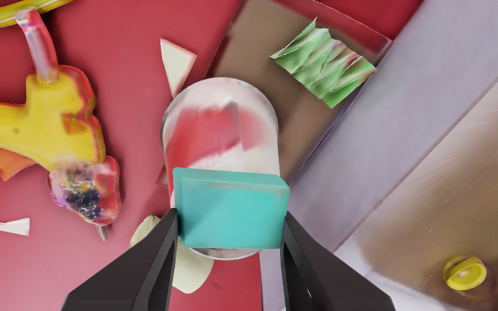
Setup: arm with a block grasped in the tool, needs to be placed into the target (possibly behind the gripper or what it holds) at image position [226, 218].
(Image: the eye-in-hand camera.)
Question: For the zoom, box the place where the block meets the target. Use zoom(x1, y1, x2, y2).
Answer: zoom(100, 90, 300, 290)
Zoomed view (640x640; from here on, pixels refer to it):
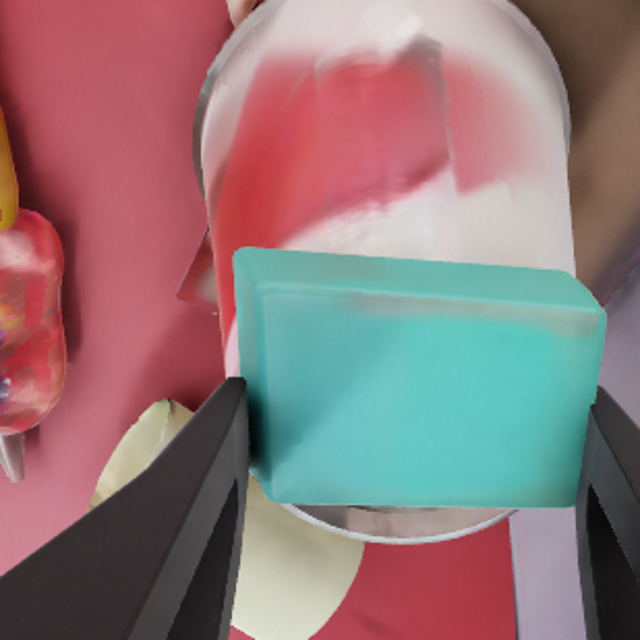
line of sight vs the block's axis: 40 degrees
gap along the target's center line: 4 mm
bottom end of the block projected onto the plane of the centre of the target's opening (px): [405, 348]
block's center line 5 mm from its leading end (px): [405, 388]

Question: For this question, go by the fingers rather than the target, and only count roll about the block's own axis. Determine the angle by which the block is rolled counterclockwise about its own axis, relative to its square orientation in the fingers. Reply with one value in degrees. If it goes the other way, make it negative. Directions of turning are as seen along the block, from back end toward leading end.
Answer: 0

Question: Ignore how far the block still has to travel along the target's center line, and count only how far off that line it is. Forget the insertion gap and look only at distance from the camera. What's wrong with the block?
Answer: Too close to the camera.

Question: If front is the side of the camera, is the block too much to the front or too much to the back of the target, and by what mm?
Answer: Too much to the front, 12 mm.
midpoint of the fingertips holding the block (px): [414, 414]

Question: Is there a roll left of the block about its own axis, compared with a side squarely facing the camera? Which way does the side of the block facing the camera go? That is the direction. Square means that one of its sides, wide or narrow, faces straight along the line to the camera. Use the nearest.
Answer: no

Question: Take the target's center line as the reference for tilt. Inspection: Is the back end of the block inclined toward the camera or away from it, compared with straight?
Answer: The back end is inclined 3° away from the camera.

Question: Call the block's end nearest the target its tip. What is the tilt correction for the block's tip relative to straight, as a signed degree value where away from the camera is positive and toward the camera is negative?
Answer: +3°
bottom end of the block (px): [405, 364]
